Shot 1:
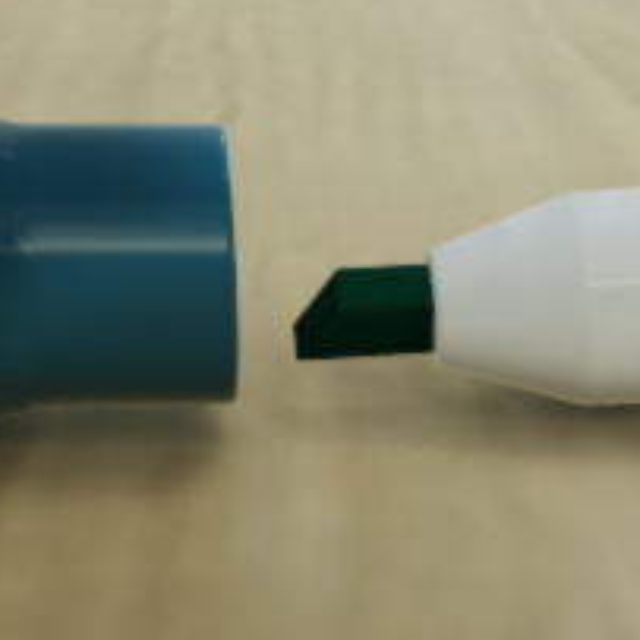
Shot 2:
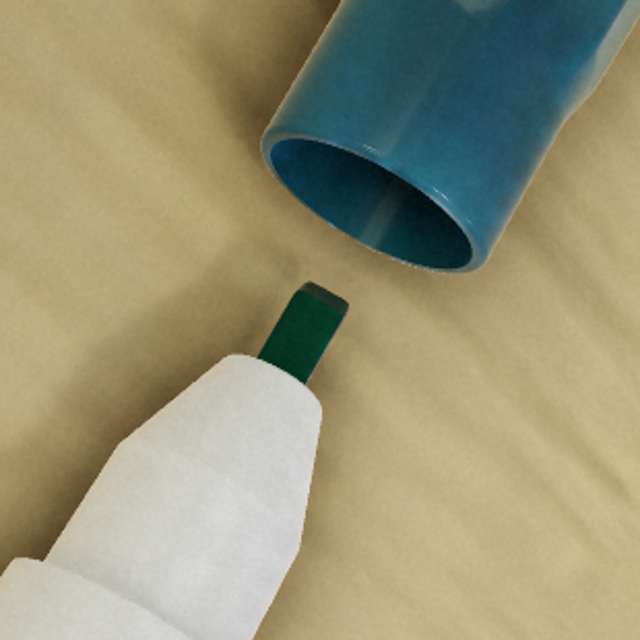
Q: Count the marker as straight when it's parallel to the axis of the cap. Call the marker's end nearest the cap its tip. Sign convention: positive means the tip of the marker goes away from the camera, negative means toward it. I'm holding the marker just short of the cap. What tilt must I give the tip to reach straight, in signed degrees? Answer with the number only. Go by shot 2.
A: -4.1
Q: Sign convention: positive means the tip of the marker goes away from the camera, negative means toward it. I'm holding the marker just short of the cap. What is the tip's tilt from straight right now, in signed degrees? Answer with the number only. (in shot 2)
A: 4.1
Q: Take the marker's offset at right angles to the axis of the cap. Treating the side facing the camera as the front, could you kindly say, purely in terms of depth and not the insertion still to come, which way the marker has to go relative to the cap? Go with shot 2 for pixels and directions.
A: Toward the front
